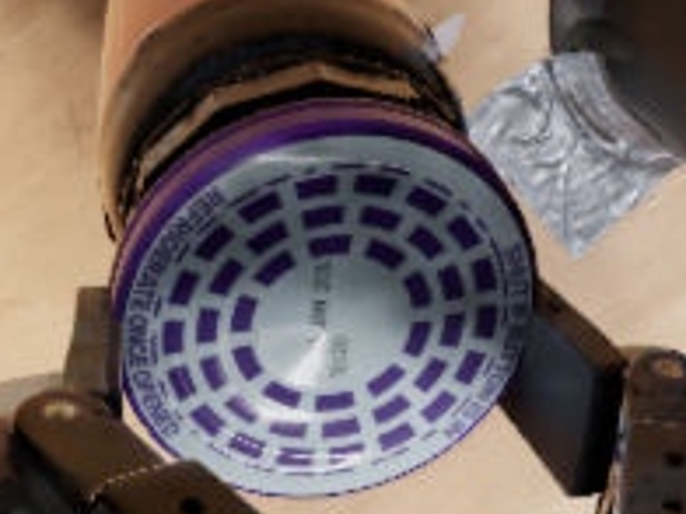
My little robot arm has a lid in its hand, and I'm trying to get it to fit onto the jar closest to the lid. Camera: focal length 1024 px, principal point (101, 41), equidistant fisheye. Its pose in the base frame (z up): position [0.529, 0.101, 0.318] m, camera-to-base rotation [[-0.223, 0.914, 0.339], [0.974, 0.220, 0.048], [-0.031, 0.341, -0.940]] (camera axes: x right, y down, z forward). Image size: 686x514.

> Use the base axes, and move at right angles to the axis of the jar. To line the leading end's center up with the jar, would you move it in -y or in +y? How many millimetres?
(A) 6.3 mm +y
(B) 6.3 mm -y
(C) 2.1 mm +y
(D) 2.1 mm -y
D
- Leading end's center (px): (322, 301)
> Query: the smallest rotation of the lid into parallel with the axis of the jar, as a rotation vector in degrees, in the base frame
[0, 6, 0]
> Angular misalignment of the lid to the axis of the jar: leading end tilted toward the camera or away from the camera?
Away
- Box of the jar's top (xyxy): [123, 82, 490, 399]
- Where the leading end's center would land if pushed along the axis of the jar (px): (316, 278)
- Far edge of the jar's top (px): (349, 393)
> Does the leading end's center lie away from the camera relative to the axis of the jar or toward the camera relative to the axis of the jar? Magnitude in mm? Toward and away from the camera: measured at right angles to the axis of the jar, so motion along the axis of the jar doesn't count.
4.4 mm away
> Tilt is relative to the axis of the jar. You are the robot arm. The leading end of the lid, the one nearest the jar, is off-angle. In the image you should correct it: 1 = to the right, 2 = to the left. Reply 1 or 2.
1
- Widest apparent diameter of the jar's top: 373 px
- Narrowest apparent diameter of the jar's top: 308 px
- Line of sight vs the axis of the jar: 33°
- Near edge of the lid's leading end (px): (266, 108)
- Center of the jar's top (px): (311, 256)
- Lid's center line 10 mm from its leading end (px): (335, 334)
